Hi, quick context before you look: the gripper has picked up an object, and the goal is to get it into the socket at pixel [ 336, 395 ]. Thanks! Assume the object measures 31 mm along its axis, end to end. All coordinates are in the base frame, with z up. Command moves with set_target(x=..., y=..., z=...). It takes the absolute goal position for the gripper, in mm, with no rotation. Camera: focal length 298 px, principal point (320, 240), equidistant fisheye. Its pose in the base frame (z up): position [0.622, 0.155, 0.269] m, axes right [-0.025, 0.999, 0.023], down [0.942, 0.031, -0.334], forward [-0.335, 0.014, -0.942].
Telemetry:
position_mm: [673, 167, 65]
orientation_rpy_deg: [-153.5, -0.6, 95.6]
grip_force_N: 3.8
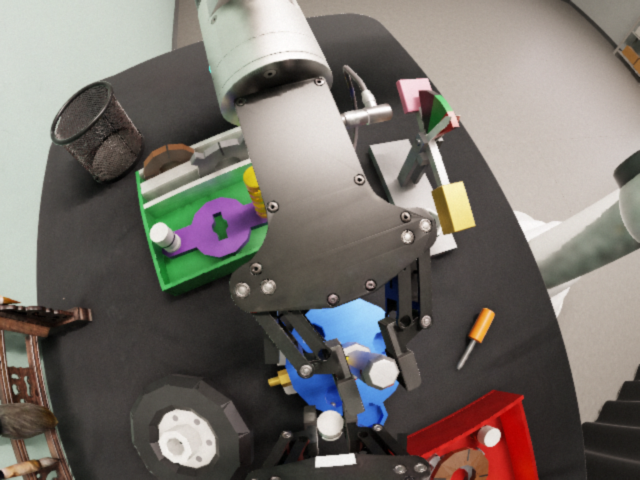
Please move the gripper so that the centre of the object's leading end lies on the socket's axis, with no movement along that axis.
set_target(x=648, y=172, z=65)
